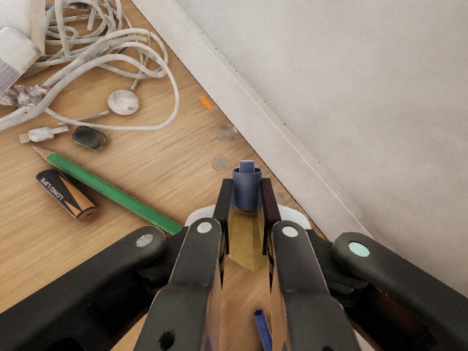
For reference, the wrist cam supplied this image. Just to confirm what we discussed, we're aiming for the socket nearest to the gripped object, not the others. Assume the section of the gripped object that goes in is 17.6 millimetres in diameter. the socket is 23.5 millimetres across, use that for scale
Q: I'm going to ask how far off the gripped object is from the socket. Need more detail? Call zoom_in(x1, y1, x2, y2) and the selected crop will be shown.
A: zoom_in(160, 150, 300, 290)
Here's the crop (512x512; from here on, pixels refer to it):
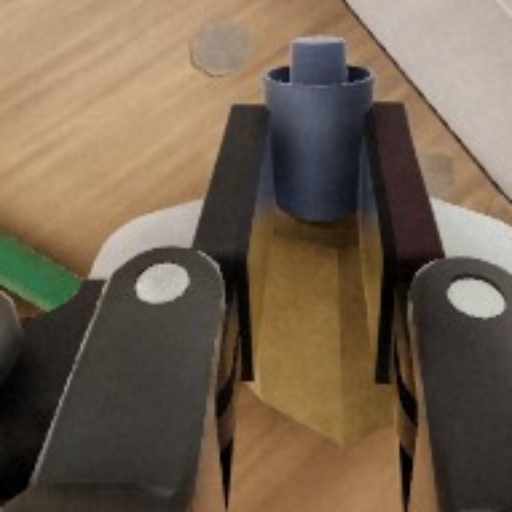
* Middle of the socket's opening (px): (339, 200)
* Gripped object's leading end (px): (319, 202)
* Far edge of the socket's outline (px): (338, 176)
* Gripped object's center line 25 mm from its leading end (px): (318, 59)
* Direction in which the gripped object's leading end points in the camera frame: [0.03, 0.97, 0.24]
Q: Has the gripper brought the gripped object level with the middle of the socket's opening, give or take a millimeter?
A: No
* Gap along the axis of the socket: 7.2 mm
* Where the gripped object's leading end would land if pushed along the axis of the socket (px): (320, 239)
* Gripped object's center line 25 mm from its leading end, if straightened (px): (313, 60)
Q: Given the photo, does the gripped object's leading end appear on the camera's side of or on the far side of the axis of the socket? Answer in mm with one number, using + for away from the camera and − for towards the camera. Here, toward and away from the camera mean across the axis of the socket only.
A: -15.3
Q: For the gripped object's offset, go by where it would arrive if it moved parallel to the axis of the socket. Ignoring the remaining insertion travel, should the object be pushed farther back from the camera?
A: Yes.
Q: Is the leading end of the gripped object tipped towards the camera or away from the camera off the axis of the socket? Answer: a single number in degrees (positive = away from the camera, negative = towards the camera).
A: -2
